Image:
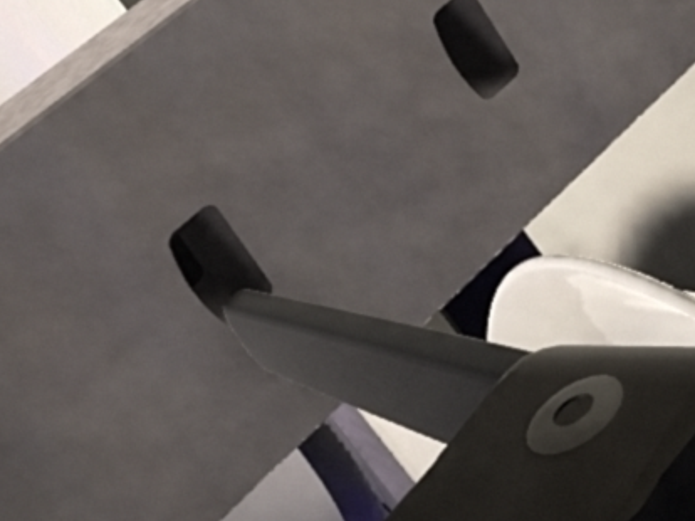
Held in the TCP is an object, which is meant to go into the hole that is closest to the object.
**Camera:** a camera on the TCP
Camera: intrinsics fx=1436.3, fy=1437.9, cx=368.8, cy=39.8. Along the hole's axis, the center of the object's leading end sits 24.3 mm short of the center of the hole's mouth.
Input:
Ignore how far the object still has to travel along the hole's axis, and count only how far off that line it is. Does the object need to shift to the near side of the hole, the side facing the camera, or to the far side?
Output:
far
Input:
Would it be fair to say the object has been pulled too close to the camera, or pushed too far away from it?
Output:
pulled
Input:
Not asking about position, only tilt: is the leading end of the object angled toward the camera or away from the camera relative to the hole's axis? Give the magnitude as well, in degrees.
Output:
Away, 1°
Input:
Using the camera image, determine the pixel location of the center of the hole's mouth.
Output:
[218, 268]
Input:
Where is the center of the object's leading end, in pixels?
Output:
[249, 328]
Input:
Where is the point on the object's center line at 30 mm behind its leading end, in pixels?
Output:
[383, 373]
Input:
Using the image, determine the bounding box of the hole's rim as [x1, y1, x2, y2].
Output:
[168, 206, 272, 325]
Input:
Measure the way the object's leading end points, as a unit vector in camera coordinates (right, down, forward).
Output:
[-0.45, 0.05, 0.89]
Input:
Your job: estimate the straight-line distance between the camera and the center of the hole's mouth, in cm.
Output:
17.4 cm
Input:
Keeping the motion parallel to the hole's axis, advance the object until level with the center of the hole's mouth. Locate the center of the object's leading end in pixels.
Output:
[167, 303]
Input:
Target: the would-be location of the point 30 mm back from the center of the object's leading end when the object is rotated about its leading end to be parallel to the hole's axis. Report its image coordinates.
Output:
[390, 373]
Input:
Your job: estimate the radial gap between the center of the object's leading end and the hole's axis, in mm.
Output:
7.4 mm
